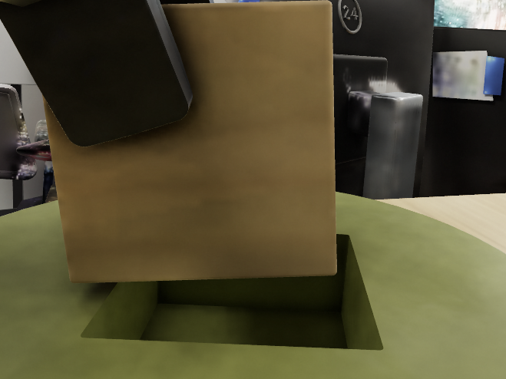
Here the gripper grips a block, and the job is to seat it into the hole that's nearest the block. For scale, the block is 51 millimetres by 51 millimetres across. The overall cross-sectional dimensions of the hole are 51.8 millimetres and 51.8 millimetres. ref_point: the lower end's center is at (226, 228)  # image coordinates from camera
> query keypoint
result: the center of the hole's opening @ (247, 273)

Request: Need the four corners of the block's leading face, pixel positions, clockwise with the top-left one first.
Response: (153, 196), (328, 191), (337, 277), (68, 285)
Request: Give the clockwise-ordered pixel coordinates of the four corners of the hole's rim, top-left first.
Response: (159, 223), (349, 234), (384, 350), (78, 337)
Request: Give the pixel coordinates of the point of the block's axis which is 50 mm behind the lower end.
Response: (211, 14)
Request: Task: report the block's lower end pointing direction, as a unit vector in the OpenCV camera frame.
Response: [0.02, 0.98, 0.22]
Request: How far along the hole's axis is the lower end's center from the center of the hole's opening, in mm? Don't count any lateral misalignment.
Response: 6 mm
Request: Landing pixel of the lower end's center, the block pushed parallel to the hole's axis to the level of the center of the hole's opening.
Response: (224, 250)
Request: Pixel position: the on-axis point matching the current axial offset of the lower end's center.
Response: (249, 248)
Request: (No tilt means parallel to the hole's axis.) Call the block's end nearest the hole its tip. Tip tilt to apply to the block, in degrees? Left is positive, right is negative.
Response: +6.5°
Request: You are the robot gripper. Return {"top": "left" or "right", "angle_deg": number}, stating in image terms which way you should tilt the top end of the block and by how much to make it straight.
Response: {"top": "right", "angle_deg": 6.5}
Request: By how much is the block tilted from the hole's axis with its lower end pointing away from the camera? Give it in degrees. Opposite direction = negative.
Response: 0.4
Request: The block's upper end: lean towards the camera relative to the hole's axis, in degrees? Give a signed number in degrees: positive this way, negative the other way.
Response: 0.4
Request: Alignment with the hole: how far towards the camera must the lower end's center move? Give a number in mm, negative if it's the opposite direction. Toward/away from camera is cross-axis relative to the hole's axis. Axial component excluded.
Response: 11
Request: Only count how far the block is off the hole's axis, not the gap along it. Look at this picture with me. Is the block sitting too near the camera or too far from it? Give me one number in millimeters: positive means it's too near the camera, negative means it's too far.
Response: -11 mm
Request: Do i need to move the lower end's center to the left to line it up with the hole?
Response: no
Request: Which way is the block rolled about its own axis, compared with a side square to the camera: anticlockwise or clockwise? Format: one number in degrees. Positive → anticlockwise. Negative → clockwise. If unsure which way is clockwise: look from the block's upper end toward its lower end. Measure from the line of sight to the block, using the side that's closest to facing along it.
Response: -11.2
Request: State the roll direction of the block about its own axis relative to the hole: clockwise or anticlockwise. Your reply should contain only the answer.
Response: clockwise
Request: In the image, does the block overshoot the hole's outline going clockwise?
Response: Yes.
